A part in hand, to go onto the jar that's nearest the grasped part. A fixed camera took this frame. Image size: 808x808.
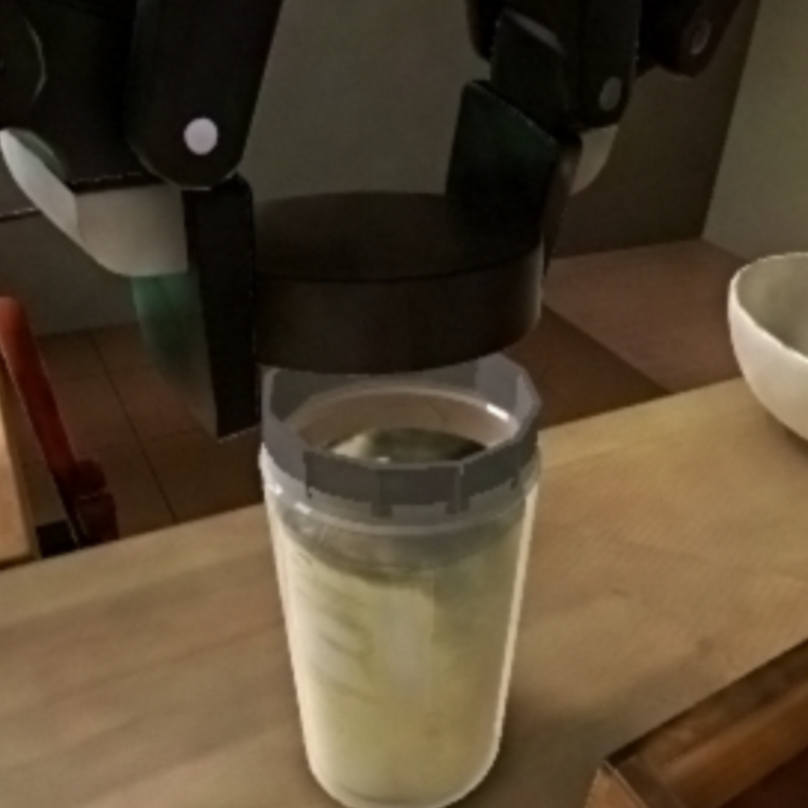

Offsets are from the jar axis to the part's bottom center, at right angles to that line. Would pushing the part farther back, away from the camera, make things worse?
Yes
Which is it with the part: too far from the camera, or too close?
Too far from the camera, 5.2 mm.
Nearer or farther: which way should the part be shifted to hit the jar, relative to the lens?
Nearer
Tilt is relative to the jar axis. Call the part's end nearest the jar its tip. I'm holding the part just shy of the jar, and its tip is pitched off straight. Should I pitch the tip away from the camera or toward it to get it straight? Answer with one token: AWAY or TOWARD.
AWAY
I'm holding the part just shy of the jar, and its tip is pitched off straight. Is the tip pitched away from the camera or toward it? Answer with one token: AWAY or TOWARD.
TOWARD
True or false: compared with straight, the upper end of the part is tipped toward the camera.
False
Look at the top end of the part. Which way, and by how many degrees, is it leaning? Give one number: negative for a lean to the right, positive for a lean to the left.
+4°
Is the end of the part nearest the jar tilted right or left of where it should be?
right
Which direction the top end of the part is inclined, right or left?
It is inclined to the left.
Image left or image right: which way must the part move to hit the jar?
Image right
